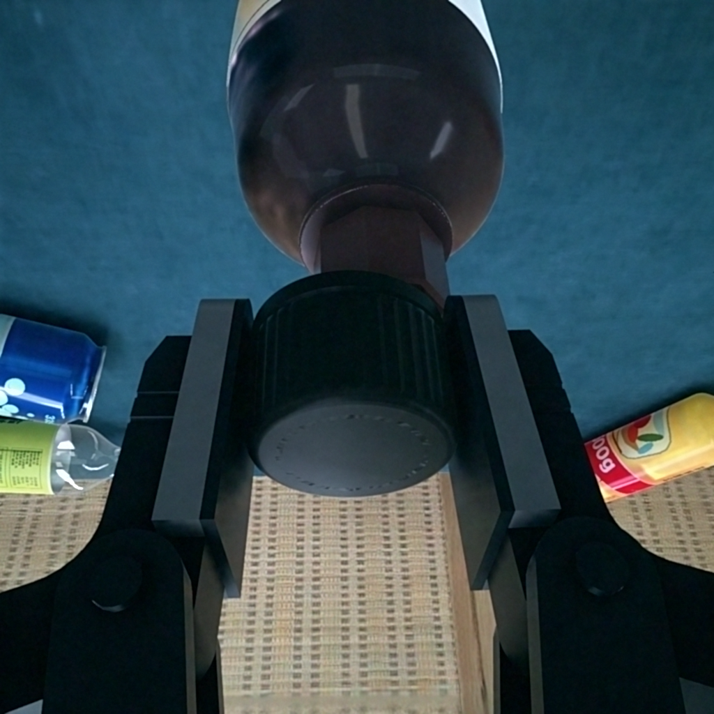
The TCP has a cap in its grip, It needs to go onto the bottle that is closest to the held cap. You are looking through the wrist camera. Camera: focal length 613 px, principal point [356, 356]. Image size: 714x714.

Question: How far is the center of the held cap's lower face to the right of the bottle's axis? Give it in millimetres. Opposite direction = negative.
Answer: -5.7

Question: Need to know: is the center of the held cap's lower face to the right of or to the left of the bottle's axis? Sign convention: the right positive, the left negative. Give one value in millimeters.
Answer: -5.7

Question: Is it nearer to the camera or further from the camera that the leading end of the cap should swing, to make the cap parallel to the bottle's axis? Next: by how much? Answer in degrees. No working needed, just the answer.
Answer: Nearer, 3 degrees

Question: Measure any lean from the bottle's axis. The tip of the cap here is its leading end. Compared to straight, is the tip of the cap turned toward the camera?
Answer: No

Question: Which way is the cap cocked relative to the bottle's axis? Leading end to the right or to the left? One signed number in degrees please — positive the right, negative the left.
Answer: -1

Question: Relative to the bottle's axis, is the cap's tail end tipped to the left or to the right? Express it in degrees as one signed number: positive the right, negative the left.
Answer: 1

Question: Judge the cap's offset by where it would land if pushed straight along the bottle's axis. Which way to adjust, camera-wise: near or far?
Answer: Far.

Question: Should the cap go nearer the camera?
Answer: No
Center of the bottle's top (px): [382, 320]
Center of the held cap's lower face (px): [348, 340]
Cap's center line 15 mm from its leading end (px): [352, 425]
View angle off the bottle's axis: 53 degrees
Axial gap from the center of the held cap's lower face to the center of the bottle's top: 12.0 mm
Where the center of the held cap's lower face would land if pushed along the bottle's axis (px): [347, 281]
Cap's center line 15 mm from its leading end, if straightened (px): [350, 427]
